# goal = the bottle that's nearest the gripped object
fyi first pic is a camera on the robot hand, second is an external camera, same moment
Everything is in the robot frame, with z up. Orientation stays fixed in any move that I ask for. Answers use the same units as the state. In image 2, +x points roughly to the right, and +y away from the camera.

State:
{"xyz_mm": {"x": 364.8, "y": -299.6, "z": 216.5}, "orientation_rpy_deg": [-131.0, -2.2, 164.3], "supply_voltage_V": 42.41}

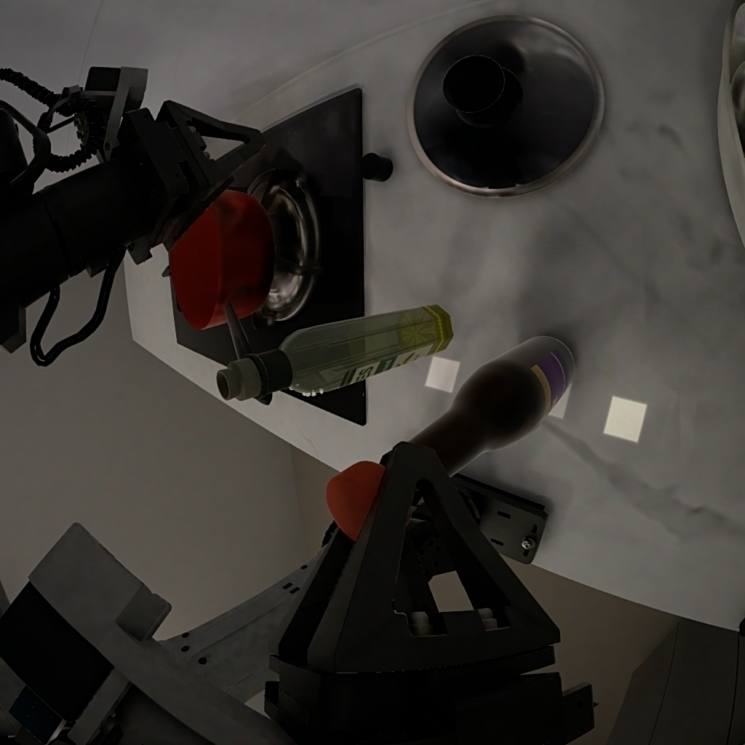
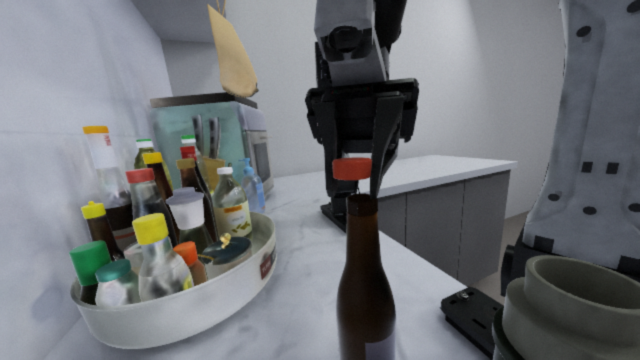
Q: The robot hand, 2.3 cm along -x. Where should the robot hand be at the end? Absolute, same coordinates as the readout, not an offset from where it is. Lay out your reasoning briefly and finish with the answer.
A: Now at {"x": 364.8, "y": -299.6, "z": 216.5}
Move by {"x": -23.0, "y": 0.0, "z": 0.0}
x: 364.8 - 23.0 = 341.8
y: -299.6 + 0.0 = -299.6
z: 216.5 + 0.0 = 216.5
Answer: {"x": 341.8, "y": -299.6, "z": 216.5}
